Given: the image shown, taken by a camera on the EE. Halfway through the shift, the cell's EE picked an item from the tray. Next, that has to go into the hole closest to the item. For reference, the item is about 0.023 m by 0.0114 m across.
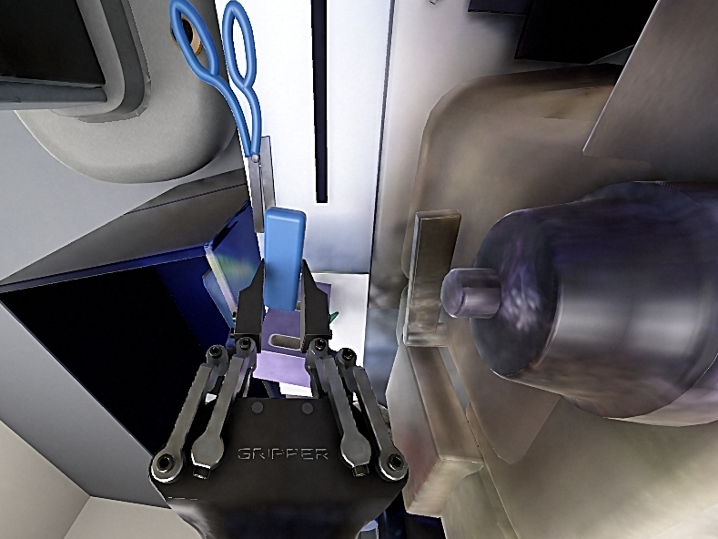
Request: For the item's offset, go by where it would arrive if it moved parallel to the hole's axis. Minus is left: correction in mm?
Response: 6.7 mm
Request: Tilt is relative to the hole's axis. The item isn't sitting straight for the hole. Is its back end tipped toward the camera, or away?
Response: Toward
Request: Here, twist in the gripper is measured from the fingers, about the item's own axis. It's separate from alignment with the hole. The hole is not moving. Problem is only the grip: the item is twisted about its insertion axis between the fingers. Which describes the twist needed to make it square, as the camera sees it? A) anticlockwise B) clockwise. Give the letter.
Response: A
